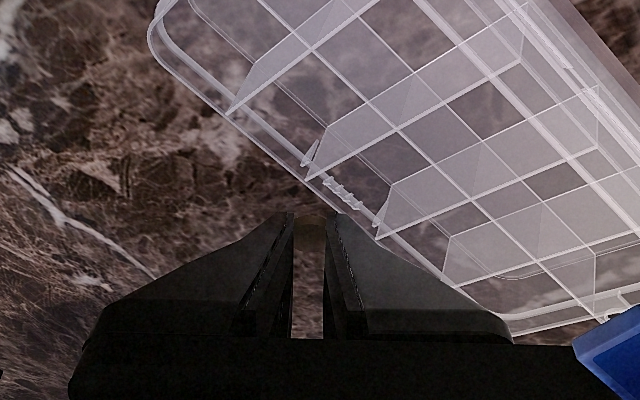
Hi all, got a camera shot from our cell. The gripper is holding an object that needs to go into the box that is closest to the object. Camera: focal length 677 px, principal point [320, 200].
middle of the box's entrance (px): [384, 190]
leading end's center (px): [310, 224]
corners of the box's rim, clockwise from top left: [306, 181], [396, 131], [468, 199], [374, 238]
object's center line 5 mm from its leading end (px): [310, 241]
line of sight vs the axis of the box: 49°
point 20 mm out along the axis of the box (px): [364, 257]
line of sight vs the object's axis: 54°
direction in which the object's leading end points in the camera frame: [0.02, -0.78, 0.62]
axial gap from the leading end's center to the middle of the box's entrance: 3.3 mm
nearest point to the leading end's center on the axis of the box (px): [381, 200]
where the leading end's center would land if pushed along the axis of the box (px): [314, 214]

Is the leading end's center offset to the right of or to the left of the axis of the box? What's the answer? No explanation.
left

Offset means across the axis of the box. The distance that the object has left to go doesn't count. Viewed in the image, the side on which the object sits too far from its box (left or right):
Left

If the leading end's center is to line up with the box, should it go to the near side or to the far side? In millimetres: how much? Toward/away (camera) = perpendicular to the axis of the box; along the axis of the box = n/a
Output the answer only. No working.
17.9 mm to the near side
